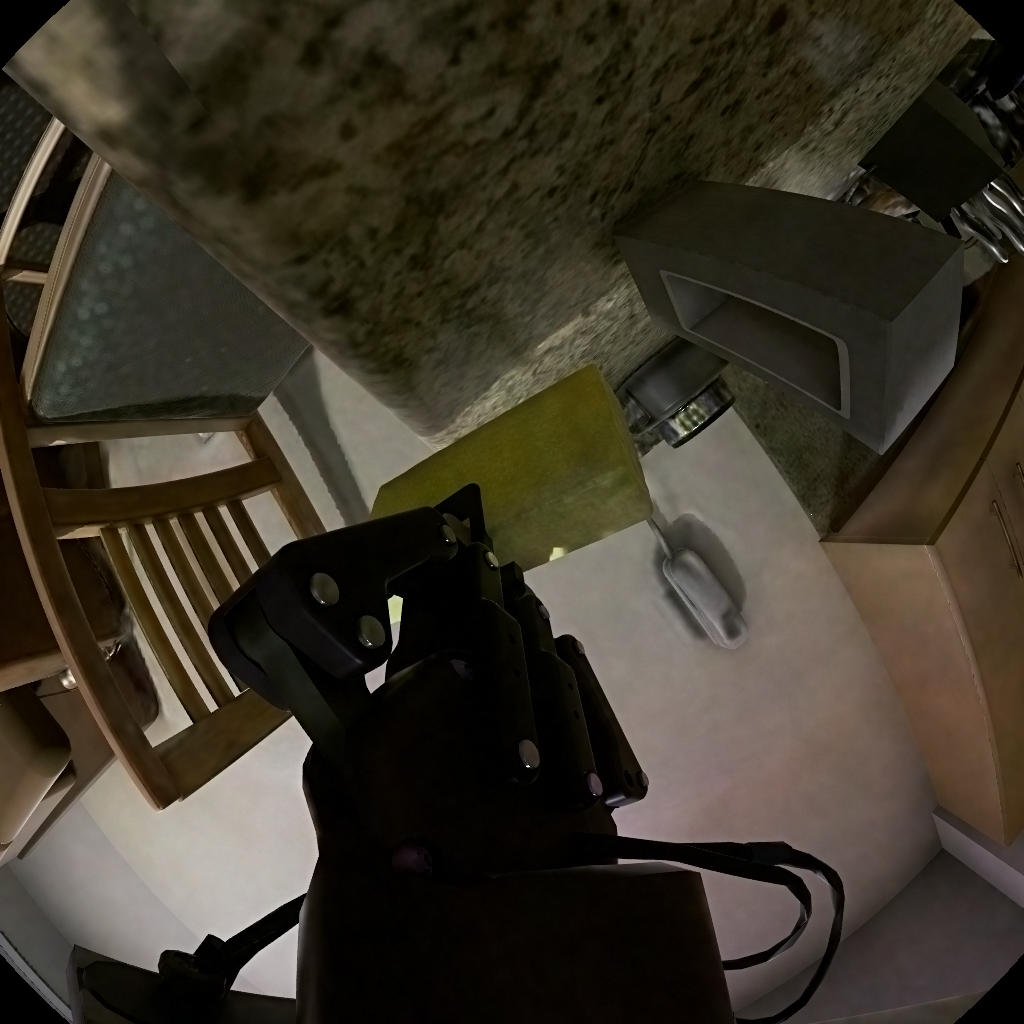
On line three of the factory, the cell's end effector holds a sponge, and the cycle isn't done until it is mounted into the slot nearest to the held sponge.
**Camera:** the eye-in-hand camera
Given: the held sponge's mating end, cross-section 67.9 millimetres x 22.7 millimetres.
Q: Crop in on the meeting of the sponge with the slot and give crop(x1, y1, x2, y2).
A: crop(220, 150, 840, 770)
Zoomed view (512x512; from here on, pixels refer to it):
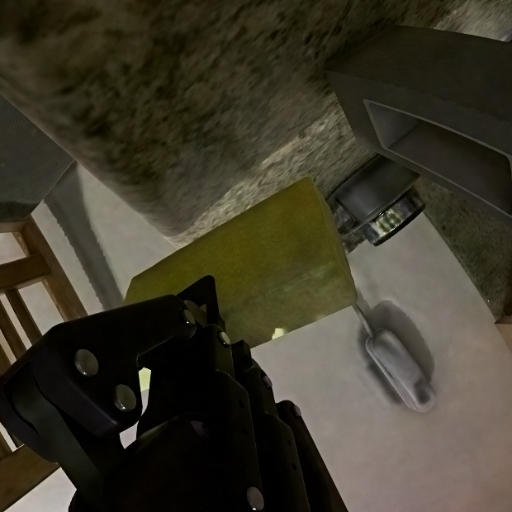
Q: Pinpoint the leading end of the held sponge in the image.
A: (333, 228)
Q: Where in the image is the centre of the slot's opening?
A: (436, 150)
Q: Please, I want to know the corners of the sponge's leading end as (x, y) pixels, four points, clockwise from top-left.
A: (309, 172), (331, 207), (361, 301), (336, 259)
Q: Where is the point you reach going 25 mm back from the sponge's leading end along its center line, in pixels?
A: (280, 254)
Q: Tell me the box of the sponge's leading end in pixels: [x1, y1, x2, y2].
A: [309, 172, 361, 301]
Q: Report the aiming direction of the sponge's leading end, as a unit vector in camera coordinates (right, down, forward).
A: [0.83, -0.40, -0.40]
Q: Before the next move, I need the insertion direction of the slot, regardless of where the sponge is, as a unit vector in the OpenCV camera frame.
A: [0.78, -0.63, -0.09]
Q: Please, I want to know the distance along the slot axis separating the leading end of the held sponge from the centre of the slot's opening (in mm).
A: 46.6 mm
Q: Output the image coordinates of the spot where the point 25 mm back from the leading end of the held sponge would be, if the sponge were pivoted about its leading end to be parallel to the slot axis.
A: (286, 266)
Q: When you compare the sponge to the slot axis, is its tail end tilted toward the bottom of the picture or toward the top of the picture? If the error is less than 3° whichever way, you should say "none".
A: up
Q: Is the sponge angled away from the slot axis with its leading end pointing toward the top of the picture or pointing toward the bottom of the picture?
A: down
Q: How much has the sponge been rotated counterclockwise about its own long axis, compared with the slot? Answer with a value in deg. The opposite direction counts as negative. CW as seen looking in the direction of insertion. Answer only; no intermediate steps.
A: +9
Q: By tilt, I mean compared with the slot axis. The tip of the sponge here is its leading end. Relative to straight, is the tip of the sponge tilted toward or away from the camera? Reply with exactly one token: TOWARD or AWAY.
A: TOWARD
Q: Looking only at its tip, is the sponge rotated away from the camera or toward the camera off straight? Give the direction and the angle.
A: Toward the camera, 19°
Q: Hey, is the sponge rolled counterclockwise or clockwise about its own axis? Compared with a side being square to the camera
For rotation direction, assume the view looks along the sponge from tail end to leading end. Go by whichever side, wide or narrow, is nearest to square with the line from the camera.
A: clockwise
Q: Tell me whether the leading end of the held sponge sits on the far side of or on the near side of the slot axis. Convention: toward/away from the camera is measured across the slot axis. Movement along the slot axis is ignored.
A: far side
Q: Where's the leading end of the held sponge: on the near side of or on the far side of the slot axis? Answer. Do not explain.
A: far side
